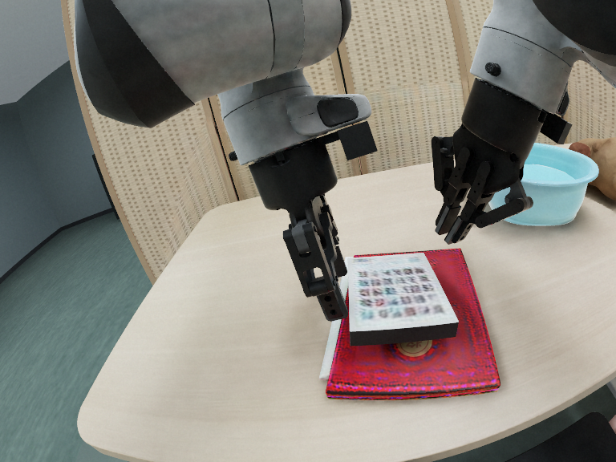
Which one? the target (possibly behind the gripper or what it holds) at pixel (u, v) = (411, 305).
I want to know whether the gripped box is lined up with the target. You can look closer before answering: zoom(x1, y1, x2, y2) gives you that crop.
zoom(200, 92, 570, 462)
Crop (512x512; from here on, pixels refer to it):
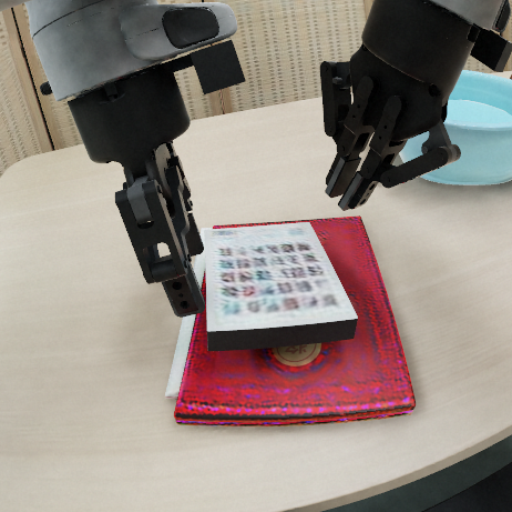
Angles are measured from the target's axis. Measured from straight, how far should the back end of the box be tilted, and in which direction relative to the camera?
9°, toward the camera
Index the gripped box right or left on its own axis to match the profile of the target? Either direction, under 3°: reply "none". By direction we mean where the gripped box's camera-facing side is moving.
left
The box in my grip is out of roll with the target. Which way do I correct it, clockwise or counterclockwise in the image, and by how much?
Clockwise, by 9°.
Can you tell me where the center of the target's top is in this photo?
(292, 295)
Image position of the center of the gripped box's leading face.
(269, 284)
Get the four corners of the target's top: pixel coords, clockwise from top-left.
(212, 225), (360, 213), (417, 406), (172, 416)
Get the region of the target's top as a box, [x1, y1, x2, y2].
[172, 213, 417, 416]
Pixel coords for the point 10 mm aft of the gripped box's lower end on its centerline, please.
(270, 273)
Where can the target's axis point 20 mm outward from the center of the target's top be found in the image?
(292, 276)
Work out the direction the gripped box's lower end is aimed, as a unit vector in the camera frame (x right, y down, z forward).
[0.11, 0.94, 0.33]
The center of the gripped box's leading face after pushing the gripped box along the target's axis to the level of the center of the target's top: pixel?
(270, 298)
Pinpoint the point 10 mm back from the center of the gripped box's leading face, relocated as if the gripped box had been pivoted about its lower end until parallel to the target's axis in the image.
(269, 275)
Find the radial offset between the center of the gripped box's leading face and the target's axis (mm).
18
